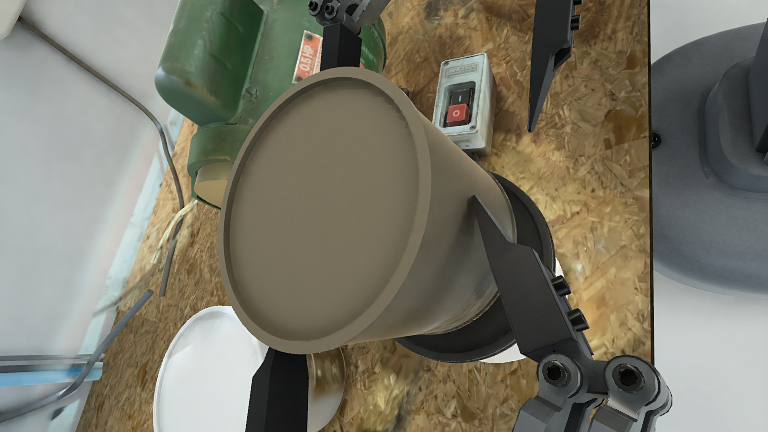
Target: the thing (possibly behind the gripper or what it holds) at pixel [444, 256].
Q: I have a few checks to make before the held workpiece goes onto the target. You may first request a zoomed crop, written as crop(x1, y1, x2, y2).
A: crop(170, 32, 570, 432)
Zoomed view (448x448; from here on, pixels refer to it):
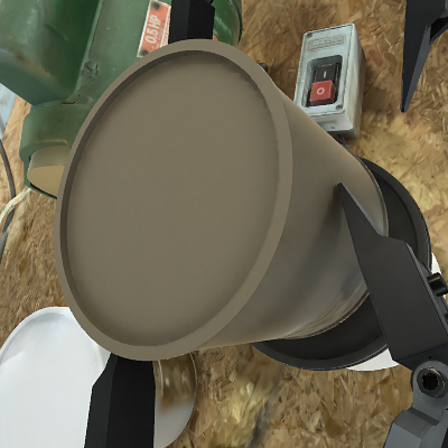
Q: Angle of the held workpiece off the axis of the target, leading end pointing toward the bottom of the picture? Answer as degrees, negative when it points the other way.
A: -5
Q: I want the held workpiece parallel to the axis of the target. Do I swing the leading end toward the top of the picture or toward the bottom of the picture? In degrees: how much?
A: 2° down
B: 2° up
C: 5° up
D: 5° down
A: D
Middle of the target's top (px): (307, 251)
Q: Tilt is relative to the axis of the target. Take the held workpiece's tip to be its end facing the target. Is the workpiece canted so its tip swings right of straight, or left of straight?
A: Right
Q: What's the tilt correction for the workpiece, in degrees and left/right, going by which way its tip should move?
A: 6° left
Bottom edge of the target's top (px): (314, 359)
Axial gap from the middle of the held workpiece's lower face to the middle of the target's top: 17.9 mm
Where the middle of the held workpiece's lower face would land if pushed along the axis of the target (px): (295, 240)
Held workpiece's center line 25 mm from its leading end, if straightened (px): (262, 219)
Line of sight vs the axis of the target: 23°
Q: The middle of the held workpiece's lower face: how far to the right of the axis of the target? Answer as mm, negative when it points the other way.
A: -6.8
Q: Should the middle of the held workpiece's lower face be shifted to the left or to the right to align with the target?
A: Right
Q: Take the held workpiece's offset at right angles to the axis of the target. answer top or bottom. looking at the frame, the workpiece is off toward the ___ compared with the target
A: top
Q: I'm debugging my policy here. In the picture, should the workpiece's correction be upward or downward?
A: Downward
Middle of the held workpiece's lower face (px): (283, 232)
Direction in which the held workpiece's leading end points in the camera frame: [0.56, 0.20, 0.80]
